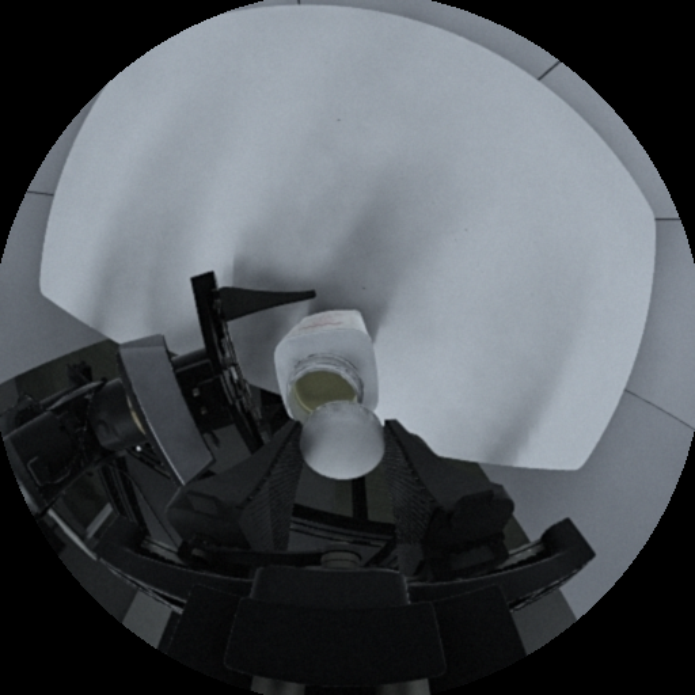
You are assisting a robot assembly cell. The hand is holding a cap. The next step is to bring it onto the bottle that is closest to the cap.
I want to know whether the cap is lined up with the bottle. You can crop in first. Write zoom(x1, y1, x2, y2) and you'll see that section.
zoom(210, 330, 400, 520)
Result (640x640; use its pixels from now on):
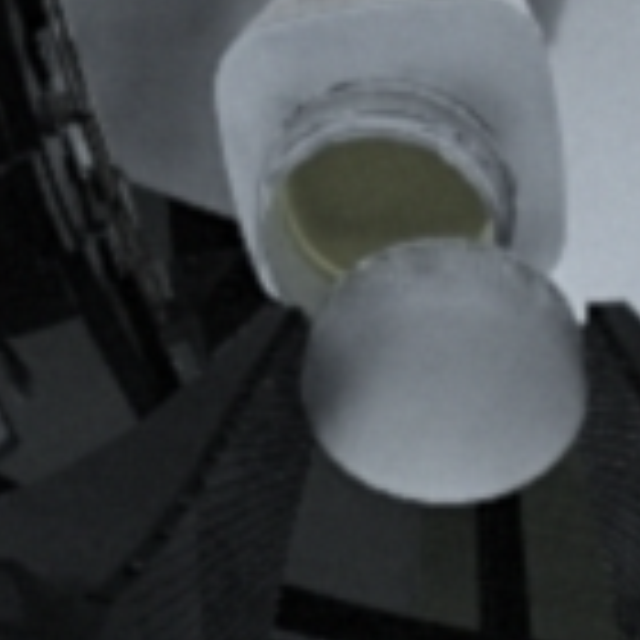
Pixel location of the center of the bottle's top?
[378, 246]
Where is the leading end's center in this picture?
[445, 358]
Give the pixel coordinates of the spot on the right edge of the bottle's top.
[505, 258]
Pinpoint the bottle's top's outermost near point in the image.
[387, 127]
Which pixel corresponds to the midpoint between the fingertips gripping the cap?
[445, 358]
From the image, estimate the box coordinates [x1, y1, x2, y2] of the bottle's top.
[254, 128, 505, 349]
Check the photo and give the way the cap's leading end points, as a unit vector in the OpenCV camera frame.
[-0.01, -0.23, 0.97]
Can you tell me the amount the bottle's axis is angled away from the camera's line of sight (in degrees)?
28°
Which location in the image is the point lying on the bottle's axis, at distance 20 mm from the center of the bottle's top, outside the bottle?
[363, 324]
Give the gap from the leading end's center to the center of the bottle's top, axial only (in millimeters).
3 mm
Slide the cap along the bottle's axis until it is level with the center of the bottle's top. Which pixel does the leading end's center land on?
[446, 348]
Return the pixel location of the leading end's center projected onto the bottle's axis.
[376, 255]
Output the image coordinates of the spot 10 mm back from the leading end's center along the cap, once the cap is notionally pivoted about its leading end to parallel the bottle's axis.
[444, 400]
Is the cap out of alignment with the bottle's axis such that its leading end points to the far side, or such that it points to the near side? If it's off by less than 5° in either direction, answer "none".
none
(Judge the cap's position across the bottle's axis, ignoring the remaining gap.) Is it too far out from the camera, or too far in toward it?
Too far out from the camera, 16 mm.
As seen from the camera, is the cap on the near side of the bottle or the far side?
far
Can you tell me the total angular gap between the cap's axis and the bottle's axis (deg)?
1°
